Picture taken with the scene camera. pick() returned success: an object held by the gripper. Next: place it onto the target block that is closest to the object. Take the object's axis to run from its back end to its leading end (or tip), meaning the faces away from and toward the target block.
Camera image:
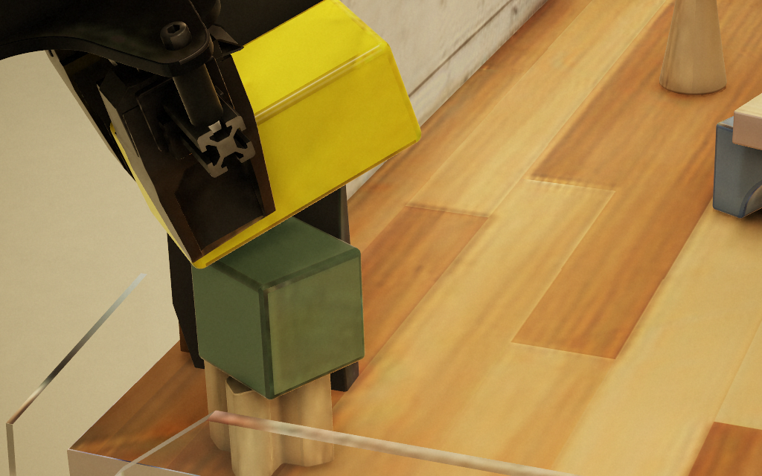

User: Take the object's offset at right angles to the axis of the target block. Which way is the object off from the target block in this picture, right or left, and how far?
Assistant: Right, 4.0 mm
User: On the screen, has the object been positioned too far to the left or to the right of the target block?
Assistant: It has been positioned too far to the right.
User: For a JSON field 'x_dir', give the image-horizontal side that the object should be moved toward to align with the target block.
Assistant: left
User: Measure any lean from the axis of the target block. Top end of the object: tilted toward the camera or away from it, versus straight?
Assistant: Toward
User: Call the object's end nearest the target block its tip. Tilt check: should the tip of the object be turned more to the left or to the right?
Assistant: left
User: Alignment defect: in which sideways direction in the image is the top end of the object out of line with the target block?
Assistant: Left
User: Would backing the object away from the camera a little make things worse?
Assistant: Yes
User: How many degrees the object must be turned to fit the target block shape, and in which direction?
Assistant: 14° counterclockwise
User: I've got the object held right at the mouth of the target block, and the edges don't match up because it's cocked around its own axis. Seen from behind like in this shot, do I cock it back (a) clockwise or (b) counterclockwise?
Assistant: b
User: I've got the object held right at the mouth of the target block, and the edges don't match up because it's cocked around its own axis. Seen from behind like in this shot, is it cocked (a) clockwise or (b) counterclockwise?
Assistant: a
